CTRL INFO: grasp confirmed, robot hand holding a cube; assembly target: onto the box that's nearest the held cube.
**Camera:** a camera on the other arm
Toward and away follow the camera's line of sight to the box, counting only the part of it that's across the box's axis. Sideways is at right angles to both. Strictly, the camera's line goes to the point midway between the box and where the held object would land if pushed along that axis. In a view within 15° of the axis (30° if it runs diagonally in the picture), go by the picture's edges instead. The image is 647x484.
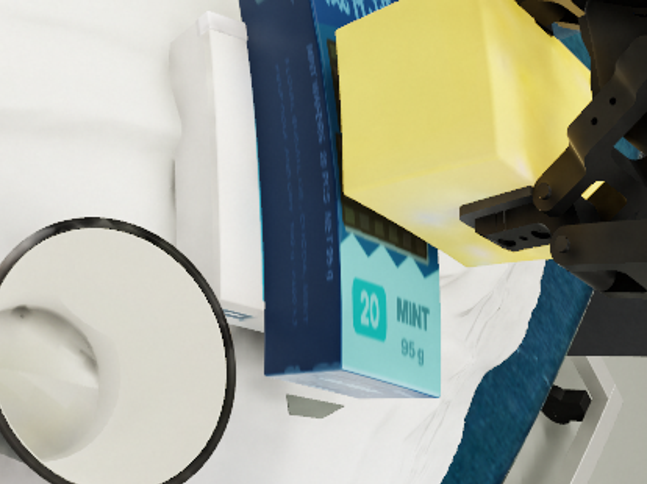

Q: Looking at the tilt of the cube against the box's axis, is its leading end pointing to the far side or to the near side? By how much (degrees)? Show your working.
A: If it were straight, the cube would be seen about 49° from end-on
It's seen about 53° from end-on
Its back end leans 53 - 49 = 4° to the far side, so its leading end points to the near side
Answer: 4° to the near side
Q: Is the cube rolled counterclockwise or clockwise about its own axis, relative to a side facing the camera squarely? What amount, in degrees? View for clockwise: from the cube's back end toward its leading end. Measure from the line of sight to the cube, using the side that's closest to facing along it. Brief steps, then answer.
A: Across its leading end, its midline runs from (400, 72) to (408, 233)
Square to the camera, that would run from (364, 61) to (443, 238)
So it's rolled about 36° clockwise
Answer: 36° clockwise
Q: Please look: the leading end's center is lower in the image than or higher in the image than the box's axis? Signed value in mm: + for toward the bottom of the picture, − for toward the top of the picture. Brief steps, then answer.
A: Leading end at (406, 149), box at (383, 146)
Gap along the axis ≈ 10.7 mm
Pushed straight on, it lands at (388, 155)
Its miss has a component of 10.3 px toward the bottom of the picture
Scale that way ≈ 2.71 px/mm
Offset = 10.3 / 2.71 = 3.8 mm
Answer: 3.8
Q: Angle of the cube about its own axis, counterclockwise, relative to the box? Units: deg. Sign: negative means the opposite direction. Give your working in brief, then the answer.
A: Across its leading end, its midline runs from (400, 72) to (408, 233)
Matched to the box, that would run from (394, 68) to (415, 236)
So it's rolled about 6° clockwise
Answer: -6
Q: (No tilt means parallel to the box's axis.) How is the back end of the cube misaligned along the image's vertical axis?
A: Tilted down
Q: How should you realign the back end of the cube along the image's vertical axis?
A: Tilt it up
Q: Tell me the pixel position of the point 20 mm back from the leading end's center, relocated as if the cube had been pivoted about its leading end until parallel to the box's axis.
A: (442, 136)
